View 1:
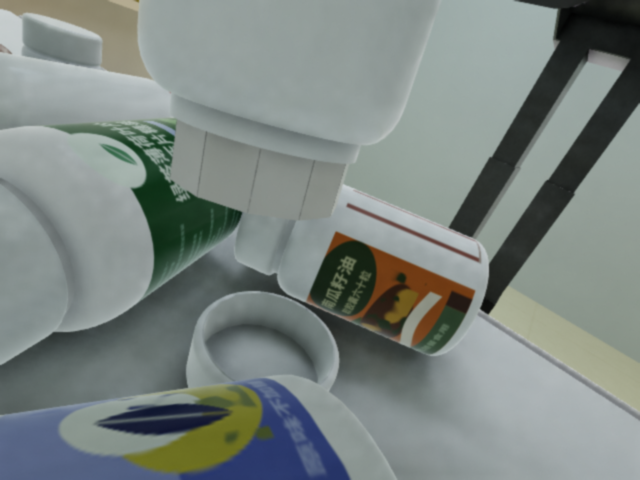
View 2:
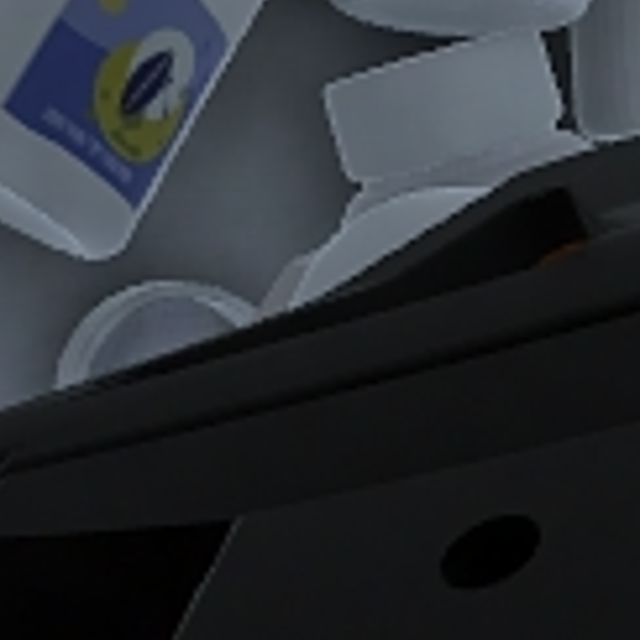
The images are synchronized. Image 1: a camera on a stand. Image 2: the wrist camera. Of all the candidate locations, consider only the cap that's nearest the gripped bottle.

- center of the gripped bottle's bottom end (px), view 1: [257, 187]
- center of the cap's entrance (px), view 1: [272, 336]
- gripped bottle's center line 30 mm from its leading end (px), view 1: [291, 26]
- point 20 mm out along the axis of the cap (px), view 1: [295, 278]
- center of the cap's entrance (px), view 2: [190, 406]
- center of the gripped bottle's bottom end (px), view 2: [355, 362]
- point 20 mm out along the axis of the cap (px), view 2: [233, 422]
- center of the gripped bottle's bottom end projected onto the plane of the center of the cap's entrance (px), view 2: [249, 342]
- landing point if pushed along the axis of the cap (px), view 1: [216, 327]

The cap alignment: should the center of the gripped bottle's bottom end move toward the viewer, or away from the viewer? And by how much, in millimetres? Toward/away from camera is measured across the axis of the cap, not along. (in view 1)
away, 3 mm

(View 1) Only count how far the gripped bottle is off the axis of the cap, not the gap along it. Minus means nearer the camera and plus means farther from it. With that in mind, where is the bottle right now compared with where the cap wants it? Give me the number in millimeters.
-3 mm

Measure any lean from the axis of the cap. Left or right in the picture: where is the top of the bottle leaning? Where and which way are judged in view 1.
Left

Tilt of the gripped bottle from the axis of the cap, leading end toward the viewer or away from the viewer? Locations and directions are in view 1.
toward

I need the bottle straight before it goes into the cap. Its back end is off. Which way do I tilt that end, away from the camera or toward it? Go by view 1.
Toward the camera.
